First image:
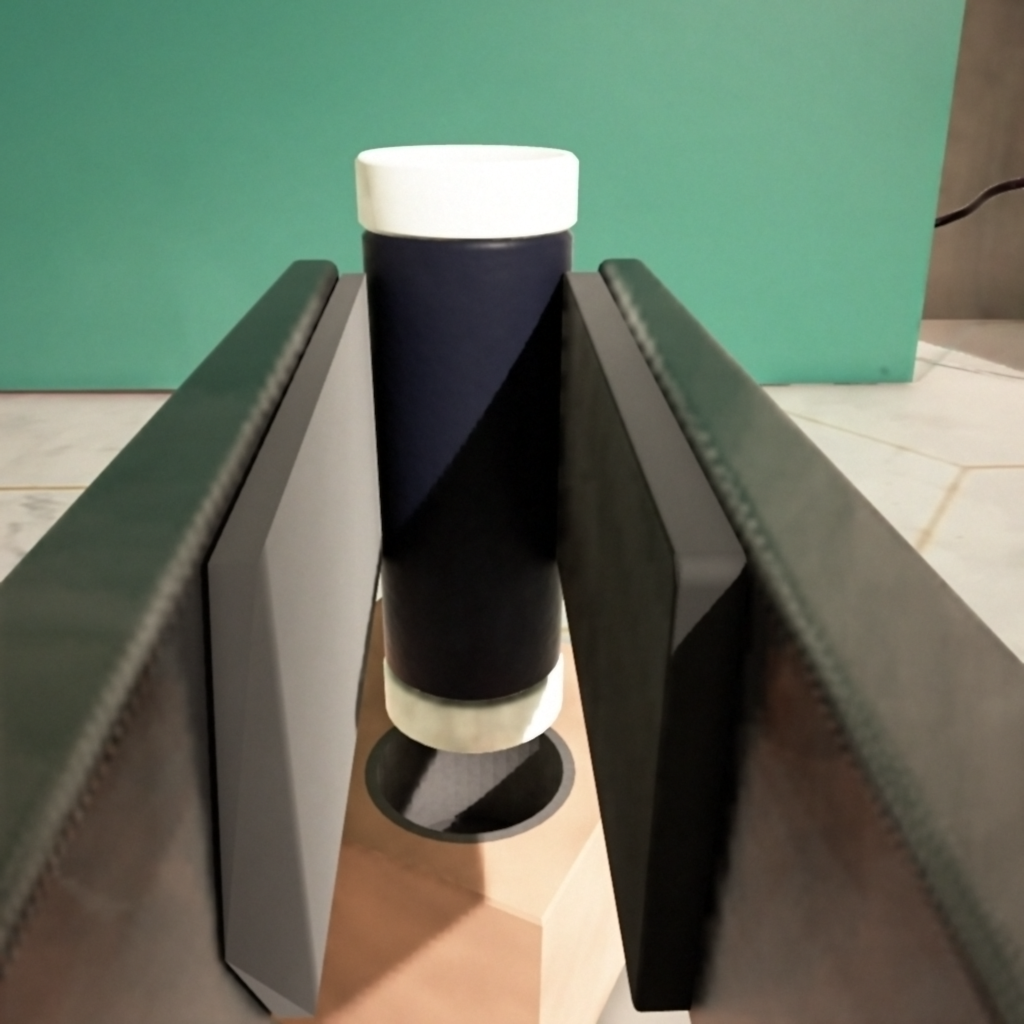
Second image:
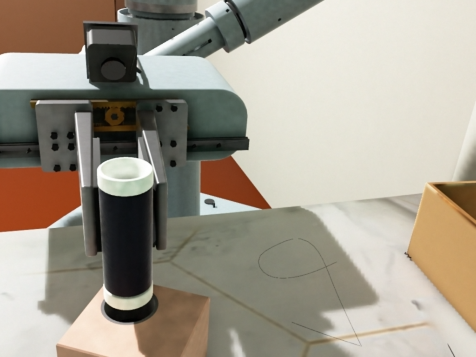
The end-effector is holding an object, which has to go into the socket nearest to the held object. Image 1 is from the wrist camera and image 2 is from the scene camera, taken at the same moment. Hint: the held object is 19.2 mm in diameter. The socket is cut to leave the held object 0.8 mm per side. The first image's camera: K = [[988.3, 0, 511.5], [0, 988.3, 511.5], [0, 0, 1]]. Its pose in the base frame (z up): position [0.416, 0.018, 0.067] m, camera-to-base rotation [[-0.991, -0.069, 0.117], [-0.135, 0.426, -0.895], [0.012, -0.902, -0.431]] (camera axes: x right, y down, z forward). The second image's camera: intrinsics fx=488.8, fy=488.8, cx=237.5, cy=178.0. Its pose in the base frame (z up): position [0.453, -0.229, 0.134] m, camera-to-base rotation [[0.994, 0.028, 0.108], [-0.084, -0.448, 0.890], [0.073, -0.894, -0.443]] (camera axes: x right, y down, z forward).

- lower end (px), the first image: [474, 700]
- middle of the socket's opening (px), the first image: [470, 766]
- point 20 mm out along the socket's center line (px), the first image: [469, 612]
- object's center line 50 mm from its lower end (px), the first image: [468, 235]
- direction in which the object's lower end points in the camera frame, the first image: [-0.01, 0.91, 0.41]
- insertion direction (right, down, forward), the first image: [-0.01, 0.90, 0.43]
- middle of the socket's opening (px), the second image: [129, 304]
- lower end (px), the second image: [128, 294]
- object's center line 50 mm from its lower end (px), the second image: [125, 185]
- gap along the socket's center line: 7 mm
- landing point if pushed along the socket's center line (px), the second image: [129, 308]
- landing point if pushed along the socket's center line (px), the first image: [474, 754]

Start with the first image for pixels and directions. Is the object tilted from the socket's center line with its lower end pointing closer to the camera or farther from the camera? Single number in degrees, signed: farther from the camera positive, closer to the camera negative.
-1.3

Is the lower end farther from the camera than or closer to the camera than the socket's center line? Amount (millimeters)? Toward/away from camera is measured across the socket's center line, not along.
farther, 2 mm

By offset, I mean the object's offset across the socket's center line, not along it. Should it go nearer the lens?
Yes

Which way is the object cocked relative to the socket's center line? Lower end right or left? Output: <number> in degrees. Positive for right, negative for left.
0.3
